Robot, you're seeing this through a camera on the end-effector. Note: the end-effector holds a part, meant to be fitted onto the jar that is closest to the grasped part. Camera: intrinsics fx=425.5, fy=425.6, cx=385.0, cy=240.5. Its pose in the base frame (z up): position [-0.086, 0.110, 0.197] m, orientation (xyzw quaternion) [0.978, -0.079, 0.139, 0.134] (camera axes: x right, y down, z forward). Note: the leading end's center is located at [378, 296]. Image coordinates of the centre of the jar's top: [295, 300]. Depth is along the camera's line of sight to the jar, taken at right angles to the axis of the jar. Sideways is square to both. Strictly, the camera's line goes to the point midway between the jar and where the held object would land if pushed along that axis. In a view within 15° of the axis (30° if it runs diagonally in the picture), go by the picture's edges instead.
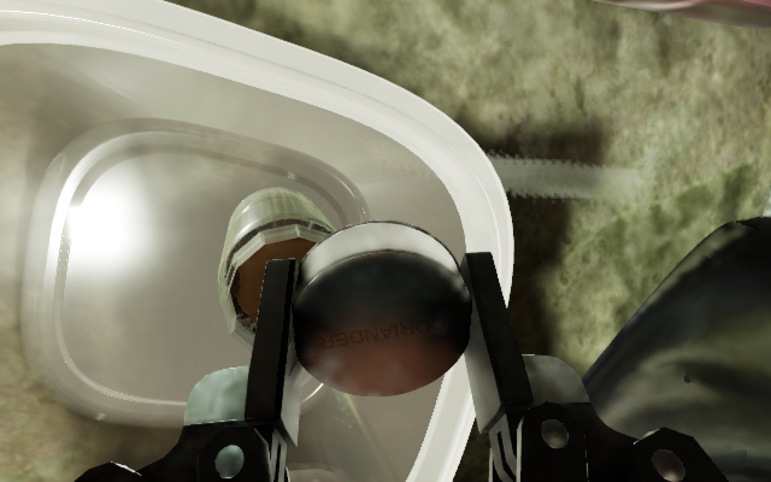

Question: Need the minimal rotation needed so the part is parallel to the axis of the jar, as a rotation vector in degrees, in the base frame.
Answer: [-11, 14, 0]
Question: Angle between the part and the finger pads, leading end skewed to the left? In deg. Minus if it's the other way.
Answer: 0
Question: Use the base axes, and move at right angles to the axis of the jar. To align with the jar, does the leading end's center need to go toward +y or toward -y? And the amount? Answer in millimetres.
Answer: +y, 0.2 mm
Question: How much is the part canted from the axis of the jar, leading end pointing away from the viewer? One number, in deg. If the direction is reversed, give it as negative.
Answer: -7
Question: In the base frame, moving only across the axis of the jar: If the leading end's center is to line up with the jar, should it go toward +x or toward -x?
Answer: -x
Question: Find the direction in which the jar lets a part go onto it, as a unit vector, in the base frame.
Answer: [0.00, 0.00, -1.00]
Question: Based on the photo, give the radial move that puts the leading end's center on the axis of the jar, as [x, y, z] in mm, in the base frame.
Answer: [-20.8, 0.2, 0.0]
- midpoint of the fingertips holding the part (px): [377, 272]
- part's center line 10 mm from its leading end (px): [380, 319]
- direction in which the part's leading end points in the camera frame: [-0.07, -0.46, 0.89]
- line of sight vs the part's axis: 35 degrees
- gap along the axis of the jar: 9.6 mm
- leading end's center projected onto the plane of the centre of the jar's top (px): [369, 283]
